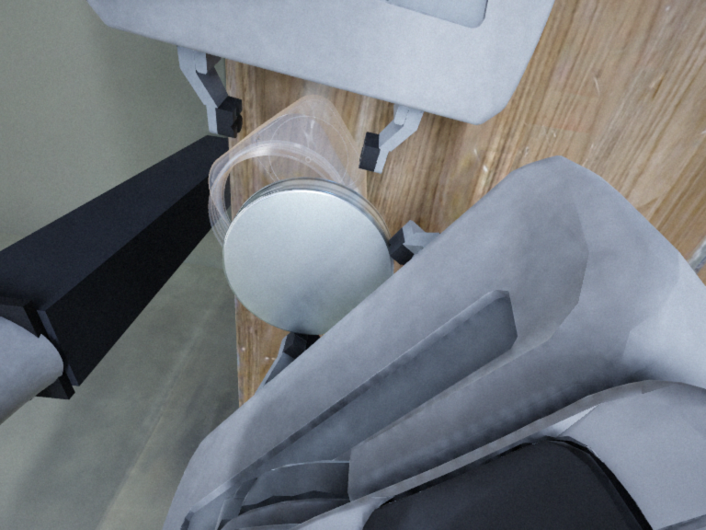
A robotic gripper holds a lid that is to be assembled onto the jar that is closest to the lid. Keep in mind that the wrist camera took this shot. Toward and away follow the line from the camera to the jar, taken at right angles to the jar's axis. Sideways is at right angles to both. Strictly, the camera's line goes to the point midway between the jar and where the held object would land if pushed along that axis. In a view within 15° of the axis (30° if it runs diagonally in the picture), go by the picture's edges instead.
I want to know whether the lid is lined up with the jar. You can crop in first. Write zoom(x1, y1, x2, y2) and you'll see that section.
zoom(130, 60, 470, 400)
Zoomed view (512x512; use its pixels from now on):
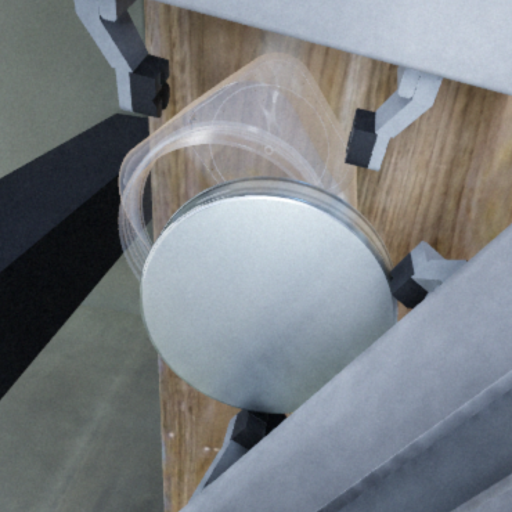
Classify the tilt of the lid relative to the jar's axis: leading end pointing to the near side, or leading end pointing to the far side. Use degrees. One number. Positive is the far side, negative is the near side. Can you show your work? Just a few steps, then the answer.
Leading end at [274, 295]
10 mm back along its center line: [270, 310]
If it were straight, that would be at [270, 311]
The difference has a component of 0.6 px to the near side
At about 2.55 px/mm, that's 0.6 / 2.55 = 0.2 mm
Its back end leans asin(0.2 / 10) = 1° that way, so its leading end points to the far side
Answer: 1
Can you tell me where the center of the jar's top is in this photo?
[222, 244]
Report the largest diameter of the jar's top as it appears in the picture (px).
214
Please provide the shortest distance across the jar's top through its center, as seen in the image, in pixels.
181
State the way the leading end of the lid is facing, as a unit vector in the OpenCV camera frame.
[0.02, -0.52, 0.85]
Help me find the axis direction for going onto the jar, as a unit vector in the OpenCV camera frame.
[0.02, -0.54, 0.84]
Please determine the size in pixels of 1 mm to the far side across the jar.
2.4
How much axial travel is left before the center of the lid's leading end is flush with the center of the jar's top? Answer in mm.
20.4 mm
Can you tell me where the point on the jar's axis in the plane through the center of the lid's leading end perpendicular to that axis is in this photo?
[209, 271]
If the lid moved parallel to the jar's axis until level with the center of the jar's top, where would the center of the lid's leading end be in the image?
[281, 267]
